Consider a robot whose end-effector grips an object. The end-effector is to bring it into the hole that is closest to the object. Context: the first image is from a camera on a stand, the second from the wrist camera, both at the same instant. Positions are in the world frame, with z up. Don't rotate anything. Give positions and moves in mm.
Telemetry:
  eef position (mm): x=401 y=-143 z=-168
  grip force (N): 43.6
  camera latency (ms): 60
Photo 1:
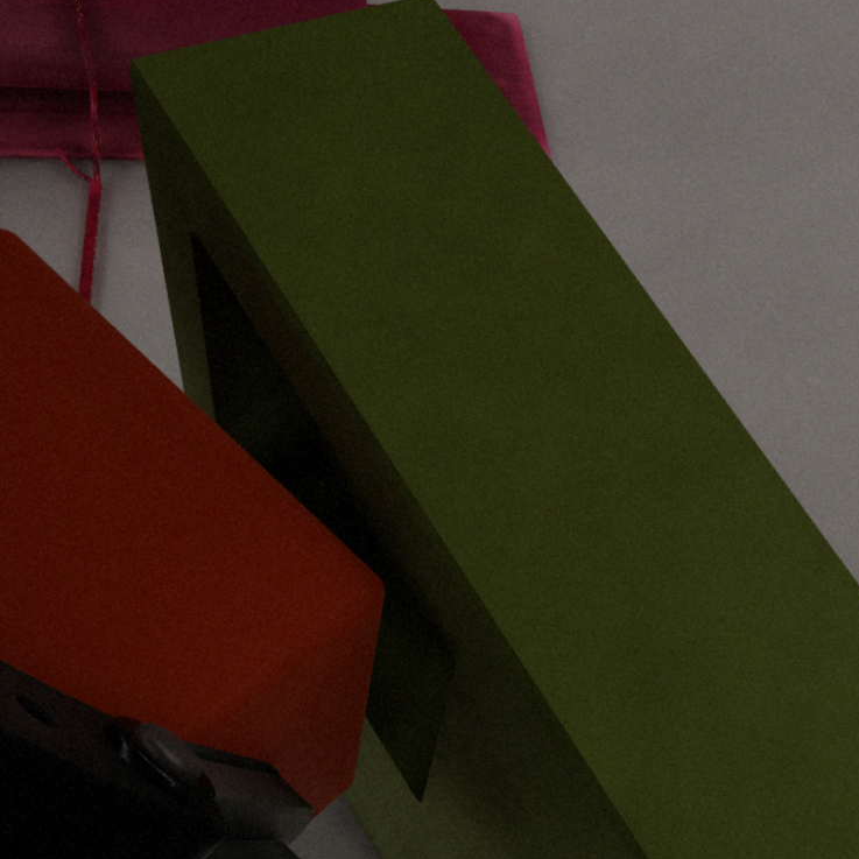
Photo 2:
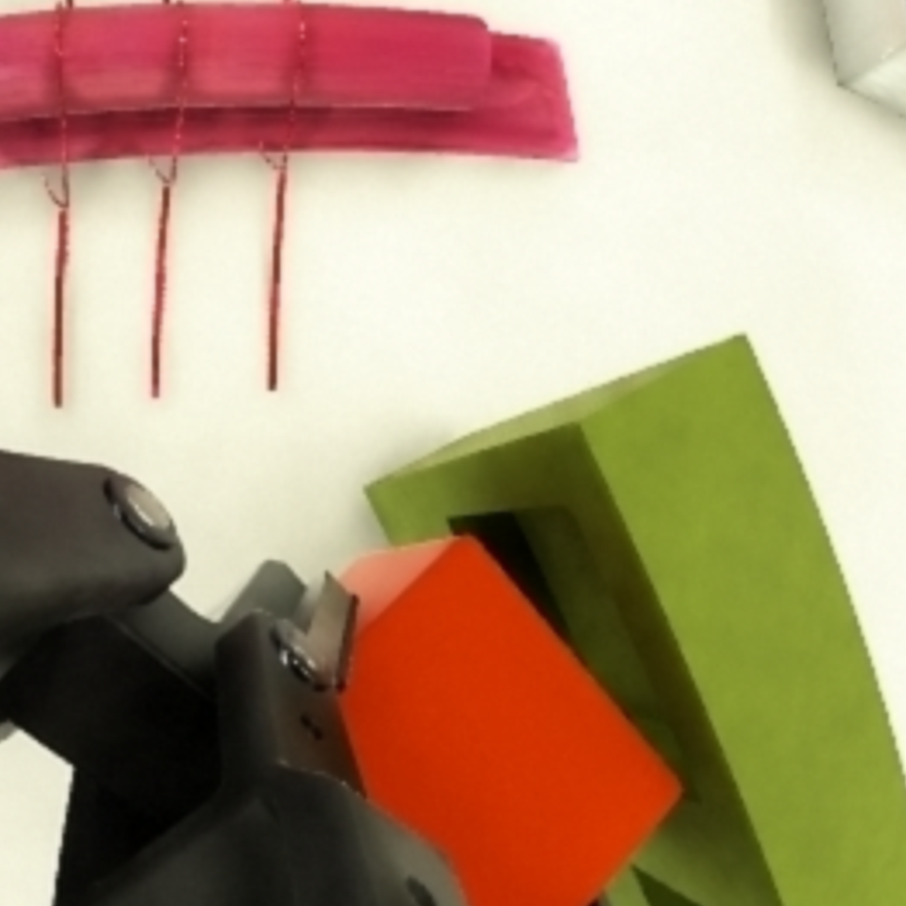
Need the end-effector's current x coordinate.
401 mm
